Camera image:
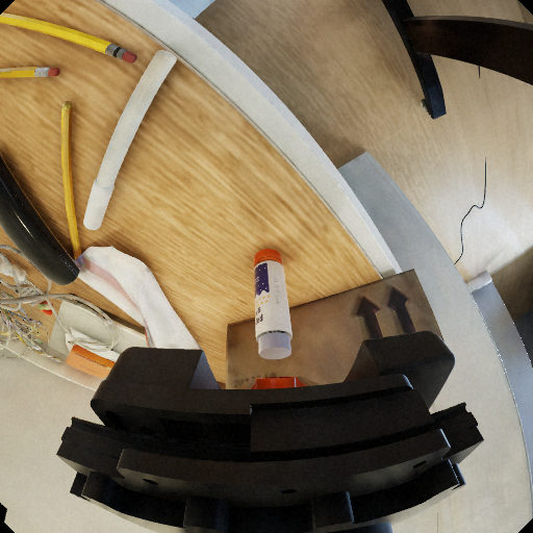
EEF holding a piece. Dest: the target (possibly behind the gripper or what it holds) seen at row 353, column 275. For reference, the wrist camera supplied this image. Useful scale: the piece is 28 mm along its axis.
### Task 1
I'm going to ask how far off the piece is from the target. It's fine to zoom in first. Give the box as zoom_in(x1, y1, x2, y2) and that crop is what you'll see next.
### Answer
zoom_in(220, 330, 330, 440)
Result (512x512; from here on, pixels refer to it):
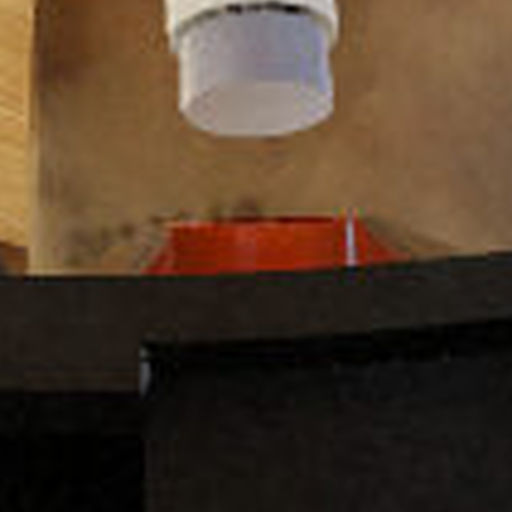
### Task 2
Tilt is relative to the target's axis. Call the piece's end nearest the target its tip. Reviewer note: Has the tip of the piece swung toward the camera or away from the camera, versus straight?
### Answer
The tip has swung 19° toward the camera.
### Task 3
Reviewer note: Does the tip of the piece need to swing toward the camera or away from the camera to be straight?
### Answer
The tip needs to swing 19° away from the camera.
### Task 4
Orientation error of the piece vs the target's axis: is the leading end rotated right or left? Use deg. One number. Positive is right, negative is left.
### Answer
2
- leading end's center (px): [263, 220]
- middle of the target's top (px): [258, 110]
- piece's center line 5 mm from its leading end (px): [264, 255]
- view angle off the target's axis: 68°
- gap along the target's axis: 17.1 mm
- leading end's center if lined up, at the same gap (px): [264, 220]
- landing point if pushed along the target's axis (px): [257, 110]
